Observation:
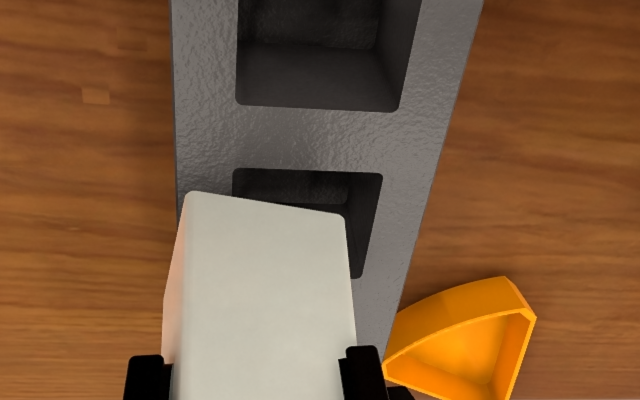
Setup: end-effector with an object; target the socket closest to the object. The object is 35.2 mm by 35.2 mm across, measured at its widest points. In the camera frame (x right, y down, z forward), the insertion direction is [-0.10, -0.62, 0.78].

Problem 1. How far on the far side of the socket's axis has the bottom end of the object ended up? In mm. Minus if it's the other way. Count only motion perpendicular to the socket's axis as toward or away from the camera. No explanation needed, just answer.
-3.0
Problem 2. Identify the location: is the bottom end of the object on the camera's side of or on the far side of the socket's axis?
Camera's side
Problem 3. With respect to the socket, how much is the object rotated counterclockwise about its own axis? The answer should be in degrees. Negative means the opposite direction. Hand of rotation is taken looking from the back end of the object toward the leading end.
-10
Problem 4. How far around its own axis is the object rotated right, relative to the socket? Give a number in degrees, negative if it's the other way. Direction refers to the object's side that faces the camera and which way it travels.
10
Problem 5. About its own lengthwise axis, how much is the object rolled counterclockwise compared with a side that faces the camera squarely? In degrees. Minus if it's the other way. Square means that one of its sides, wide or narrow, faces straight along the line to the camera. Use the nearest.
-14
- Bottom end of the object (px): (250, 258)
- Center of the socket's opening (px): (302, 228)
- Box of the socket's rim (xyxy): [228, 167, 384, 279]
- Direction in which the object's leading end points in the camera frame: [-0.10, -0.63, 0.77]
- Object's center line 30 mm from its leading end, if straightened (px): (252, 364)
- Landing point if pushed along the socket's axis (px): (250, 222)
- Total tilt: 1 degree
